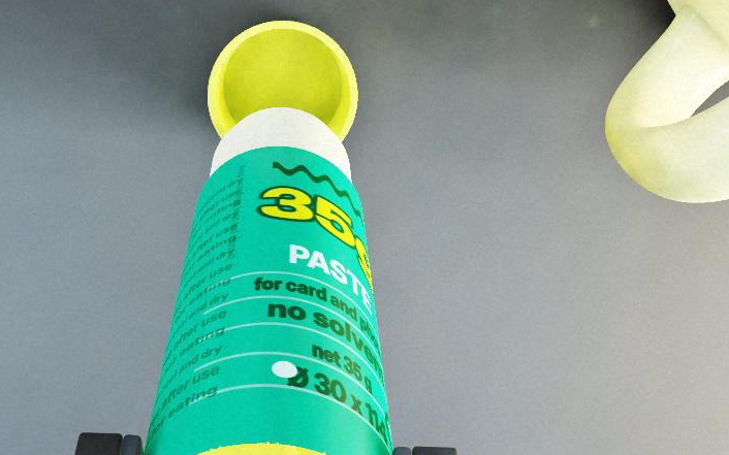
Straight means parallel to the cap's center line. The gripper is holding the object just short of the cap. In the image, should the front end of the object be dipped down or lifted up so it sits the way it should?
down
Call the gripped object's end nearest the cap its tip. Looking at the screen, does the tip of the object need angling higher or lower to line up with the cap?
Lower
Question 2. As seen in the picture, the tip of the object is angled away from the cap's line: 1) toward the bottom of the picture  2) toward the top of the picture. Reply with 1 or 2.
2
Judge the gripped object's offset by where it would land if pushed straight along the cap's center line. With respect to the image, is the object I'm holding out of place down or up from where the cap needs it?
down
